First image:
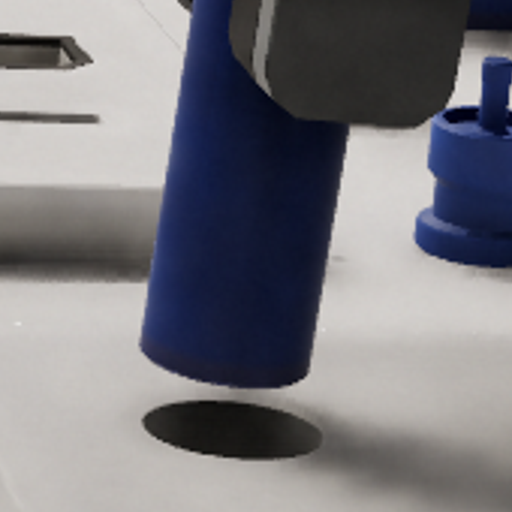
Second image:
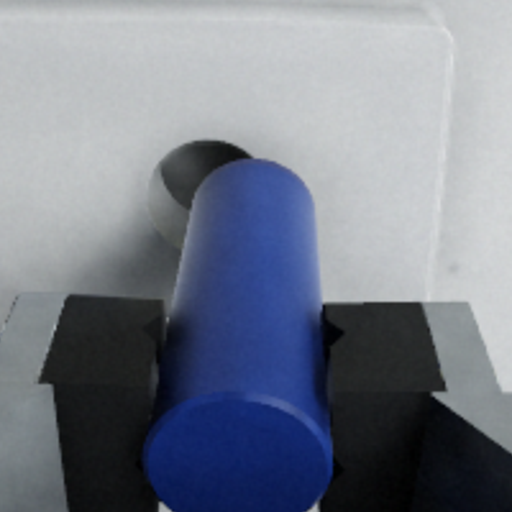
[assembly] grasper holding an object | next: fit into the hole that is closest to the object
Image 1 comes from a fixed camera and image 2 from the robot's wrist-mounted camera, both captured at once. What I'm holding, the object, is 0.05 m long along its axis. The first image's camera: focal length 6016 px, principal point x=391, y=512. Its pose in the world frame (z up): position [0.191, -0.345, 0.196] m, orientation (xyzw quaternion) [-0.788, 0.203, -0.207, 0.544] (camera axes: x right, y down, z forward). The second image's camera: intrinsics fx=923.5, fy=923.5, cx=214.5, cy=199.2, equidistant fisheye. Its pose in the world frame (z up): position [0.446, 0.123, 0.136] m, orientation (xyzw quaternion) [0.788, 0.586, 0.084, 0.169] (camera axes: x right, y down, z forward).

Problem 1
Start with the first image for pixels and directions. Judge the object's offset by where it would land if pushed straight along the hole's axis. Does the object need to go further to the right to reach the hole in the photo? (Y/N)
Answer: Y
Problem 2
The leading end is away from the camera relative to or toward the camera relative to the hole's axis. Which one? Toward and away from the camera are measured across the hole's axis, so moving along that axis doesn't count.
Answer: Away
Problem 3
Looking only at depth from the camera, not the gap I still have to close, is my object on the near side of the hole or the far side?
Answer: It's on the far side.
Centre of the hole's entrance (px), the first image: x=233, y=429
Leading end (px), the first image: x=223, y=362
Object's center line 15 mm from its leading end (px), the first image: x=248, y=211
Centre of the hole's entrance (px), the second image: x=208, y=199
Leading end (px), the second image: x=253, y=214
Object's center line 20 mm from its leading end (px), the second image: x=248, y=292
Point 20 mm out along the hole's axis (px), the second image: x=196, y=262
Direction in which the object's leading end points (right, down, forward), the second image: [0.06, -0.42, 0.90]
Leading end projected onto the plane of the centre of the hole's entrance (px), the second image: x=254, y=201
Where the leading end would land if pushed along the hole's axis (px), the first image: x=218, y=407
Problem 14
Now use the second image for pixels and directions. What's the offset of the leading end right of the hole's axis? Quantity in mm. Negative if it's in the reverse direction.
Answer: 6.2
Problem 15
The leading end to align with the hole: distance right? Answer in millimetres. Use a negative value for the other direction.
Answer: -6.2
